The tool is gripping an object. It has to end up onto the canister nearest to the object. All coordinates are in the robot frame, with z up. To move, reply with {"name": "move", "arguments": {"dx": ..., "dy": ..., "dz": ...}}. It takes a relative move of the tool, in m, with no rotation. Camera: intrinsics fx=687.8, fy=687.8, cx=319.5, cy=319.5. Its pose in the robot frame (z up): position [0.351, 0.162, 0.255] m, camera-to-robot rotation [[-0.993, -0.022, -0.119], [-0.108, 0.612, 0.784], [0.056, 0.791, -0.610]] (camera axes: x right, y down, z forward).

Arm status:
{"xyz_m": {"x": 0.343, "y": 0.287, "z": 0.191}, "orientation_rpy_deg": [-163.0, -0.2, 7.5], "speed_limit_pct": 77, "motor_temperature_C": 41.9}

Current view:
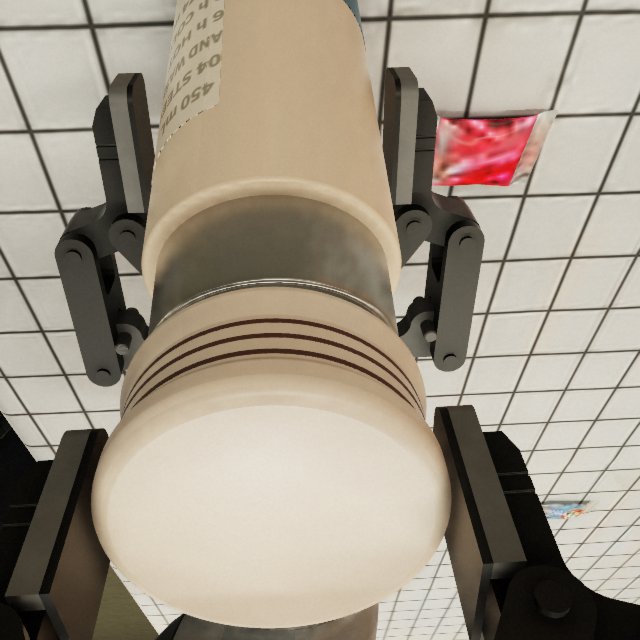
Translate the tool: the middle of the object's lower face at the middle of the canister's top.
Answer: {"name": "move", "arguments": {"dx": 0.000, "dy": 0.000, "dz": -0.013}}
